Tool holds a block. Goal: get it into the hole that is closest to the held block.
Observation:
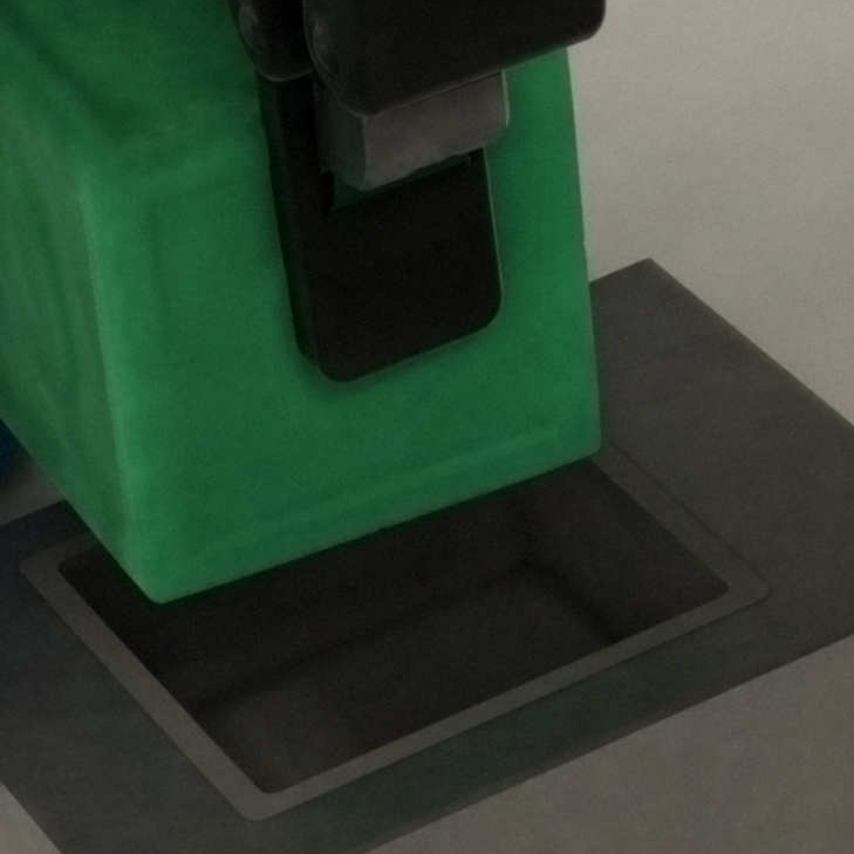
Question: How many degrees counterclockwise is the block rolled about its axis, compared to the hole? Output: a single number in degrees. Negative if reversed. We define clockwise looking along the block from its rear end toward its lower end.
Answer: -2
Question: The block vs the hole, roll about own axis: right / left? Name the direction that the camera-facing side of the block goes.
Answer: Left
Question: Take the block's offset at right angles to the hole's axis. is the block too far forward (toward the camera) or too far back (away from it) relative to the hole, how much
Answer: too far back, 15.4 mm
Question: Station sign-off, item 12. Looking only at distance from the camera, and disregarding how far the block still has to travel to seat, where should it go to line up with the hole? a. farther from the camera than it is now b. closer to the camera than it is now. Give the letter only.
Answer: b
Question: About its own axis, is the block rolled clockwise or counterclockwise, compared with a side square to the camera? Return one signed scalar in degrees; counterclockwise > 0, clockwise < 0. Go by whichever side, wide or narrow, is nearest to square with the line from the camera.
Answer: 20
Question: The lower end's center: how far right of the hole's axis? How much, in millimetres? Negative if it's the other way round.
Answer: -7.6
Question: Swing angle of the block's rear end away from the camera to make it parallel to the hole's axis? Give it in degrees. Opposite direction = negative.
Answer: 1
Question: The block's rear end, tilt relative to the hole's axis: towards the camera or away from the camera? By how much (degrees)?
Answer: Towards, 1°
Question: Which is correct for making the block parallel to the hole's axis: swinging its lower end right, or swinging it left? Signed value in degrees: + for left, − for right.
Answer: -4
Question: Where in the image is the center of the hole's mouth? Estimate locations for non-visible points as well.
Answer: (387, 576)
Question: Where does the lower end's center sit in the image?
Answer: (283, 421)
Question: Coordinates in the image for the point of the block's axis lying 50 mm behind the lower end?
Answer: (229, 26)
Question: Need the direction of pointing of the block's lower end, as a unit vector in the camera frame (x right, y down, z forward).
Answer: [0.07, 0.84, 0.54]
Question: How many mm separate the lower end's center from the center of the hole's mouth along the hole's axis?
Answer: 12.9 mm
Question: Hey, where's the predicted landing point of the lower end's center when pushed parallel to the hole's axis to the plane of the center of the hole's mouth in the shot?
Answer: (304, 517)
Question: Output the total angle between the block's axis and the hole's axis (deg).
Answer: 4°
